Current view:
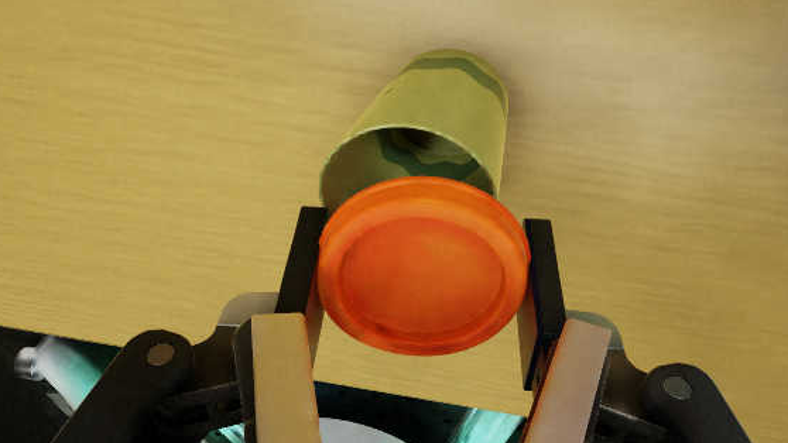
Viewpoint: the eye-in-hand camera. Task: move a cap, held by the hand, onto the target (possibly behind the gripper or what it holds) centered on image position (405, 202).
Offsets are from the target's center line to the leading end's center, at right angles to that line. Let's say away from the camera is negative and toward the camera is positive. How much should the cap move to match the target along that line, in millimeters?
+9 mm

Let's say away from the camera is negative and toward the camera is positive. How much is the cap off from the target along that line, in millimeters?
-9 mm

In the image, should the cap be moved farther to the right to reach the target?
No

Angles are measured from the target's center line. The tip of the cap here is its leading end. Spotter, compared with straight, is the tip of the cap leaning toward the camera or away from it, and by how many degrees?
Away from the camera, 6°

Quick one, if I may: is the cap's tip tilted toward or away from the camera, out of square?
Away

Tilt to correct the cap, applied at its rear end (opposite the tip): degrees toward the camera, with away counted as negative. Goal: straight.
-6°

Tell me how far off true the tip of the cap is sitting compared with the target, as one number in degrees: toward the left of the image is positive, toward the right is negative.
5°

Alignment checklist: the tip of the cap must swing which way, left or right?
right

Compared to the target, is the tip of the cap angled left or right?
Left.
